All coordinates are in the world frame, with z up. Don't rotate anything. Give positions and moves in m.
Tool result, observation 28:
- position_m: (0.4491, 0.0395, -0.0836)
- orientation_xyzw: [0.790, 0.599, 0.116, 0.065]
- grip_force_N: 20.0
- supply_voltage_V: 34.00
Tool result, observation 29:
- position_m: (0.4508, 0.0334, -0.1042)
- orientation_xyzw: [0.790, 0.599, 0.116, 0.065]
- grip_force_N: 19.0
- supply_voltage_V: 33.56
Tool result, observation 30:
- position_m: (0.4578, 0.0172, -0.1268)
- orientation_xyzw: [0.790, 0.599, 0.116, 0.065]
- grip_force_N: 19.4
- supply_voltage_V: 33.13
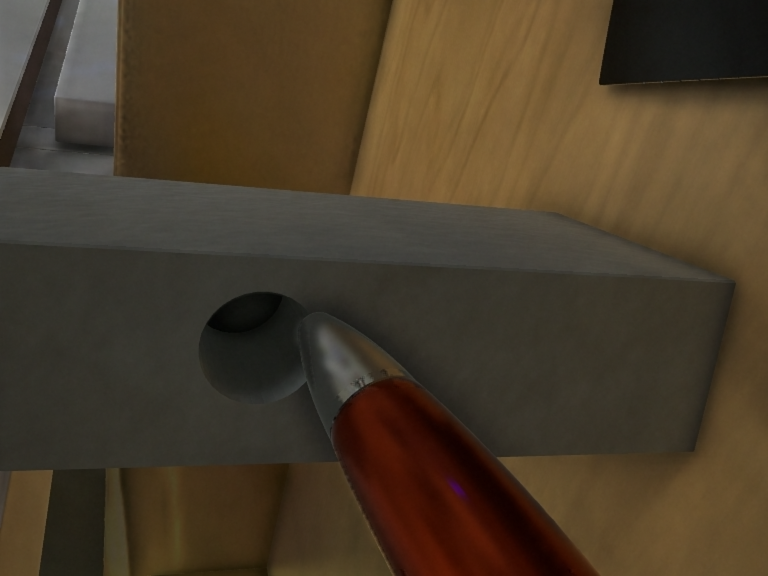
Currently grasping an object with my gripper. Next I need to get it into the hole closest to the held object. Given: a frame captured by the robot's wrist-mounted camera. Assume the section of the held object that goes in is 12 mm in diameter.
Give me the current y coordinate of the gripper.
0.0172 m
